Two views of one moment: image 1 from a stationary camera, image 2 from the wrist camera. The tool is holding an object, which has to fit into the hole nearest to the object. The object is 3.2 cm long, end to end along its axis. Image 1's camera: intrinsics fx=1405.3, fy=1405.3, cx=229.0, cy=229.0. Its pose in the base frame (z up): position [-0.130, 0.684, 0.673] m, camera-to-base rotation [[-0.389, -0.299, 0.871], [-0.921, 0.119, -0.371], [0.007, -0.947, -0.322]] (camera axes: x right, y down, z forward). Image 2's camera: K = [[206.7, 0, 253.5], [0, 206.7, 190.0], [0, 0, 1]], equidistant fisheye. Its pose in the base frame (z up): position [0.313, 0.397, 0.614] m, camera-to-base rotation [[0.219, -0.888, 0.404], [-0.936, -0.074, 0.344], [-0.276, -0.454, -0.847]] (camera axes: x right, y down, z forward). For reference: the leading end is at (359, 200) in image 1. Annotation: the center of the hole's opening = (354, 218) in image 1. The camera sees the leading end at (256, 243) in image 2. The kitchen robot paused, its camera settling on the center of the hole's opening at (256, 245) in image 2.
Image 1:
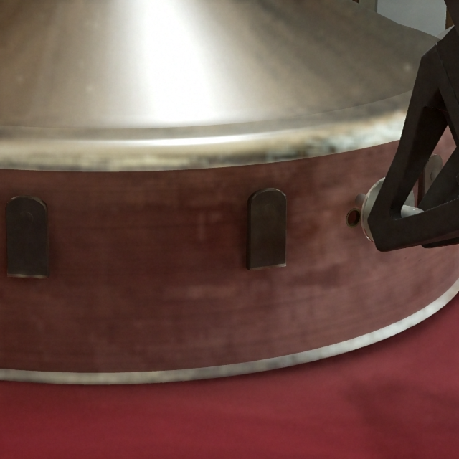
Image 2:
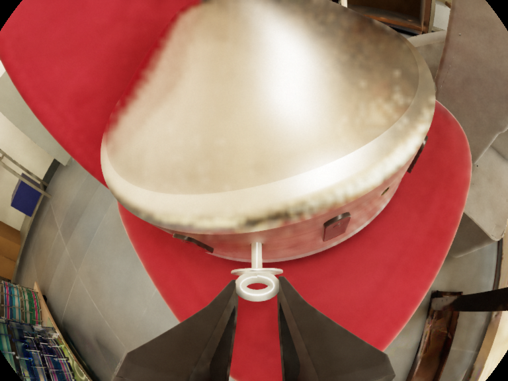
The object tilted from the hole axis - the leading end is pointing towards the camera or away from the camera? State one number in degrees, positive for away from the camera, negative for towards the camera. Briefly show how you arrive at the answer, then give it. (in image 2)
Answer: If it were straight, the object would be seen about 76° from end-on
It's seen about 76° from end-on
Its back end leans 76 - 76 = 0°
=> 0
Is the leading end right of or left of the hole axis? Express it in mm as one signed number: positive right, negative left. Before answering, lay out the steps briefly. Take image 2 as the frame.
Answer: Leading end at (256, 243), hole at (256, 245)
Gap along the axis ≈ 1.0 mm
Pushed straight in, it lands at (256, 241)
Its miss has a component of 0.3 px left
Scale that way ≈ 1.77 px/mm
Offset = 0.3 / 1.77 = 0.2 mm
=> -0.2
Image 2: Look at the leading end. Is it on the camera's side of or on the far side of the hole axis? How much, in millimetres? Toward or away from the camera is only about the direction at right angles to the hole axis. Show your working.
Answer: Image 2: leading end at (256, 243), hole at (256, 245)
Image 1: leading end at (359, 200), hole at (354, 218)
Let g be the gap along the axis, d the offset away from image 2's camera, and s the offset to the right in image 2
s ≈ -0.2 mm
In image 2 it looks -0.7 mm out along the axis: 0.97 g + 0.23 d = -0.7
In image 1 it looks -7.3 mm across the axis (down is positive): 0.98 d - 0.19 s = -7.3
Solving: g = 1.1 mm, d = -7.5 mm
=> 7.5 mm to the camera's side
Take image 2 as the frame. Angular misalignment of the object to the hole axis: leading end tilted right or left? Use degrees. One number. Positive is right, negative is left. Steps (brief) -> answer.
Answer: Leading end at (256, 243)
30 mm back along its center line: (257, 298)
If it were straight, that would be at (257, 298)
The difference has a component of 0.4 px left
At about 1.95 px/mm, that's 0.4 / 1.95 = 0.2 mm
Its back end leans asin(0.2 / 30) = 0° that way
=> 0
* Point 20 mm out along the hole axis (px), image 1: (389, 231)
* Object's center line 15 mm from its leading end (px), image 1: (386, 209)
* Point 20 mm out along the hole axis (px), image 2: (257, 279)
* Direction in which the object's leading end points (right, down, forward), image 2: [-0.02, -0.88, 0.48]
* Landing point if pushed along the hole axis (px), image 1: (358, 199)
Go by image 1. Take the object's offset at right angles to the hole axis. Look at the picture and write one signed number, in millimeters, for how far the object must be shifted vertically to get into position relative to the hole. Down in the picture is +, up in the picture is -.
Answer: +7.3 mm
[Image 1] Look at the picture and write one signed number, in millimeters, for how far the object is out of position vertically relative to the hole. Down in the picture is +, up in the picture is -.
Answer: -7.3 mm
